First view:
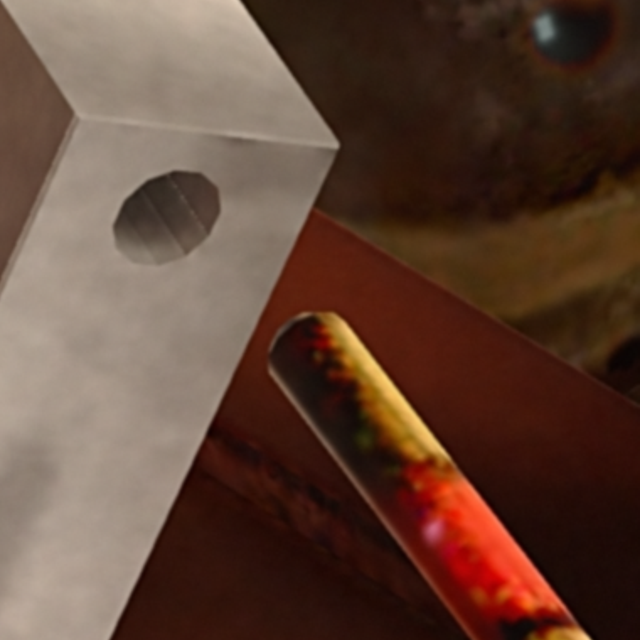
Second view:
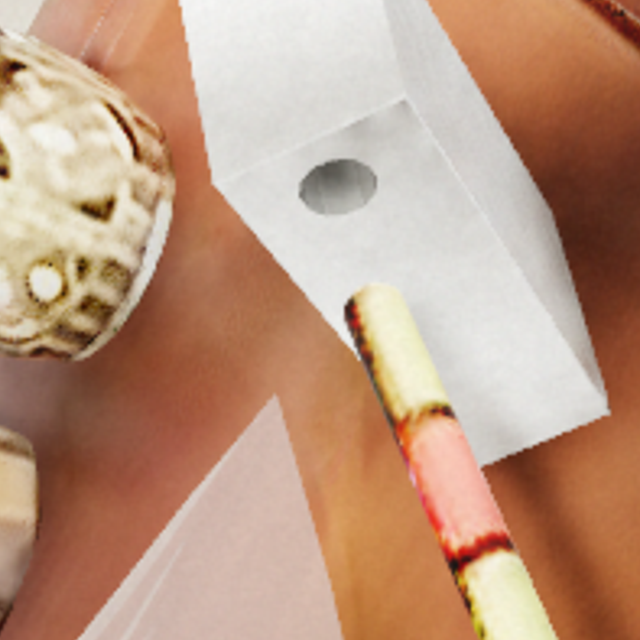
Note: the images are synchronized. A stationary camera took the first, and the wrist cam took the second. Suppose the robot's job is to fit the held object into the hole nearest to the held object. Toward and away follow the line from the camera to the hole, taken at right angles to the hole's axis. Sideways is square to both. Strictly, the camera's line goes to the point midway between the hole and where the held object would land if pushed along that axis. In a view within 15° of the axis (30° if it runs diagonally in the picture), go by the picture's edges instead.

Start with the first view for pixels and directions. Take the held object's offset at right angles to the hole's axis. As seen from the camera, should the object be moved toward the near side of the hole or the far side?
far
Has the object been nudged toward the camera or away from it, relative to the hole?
Toward it
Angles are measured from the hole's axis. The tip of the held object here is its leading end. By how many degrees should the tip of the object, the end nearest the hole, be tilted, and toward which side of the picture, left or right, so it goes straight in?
2.9° to the right
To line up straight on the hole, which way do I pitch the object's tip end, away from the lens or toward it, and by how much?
Away from the lens, 8.0°
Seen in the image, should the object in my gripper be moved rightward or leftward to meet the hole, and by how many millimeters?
Leftward, 4 mm
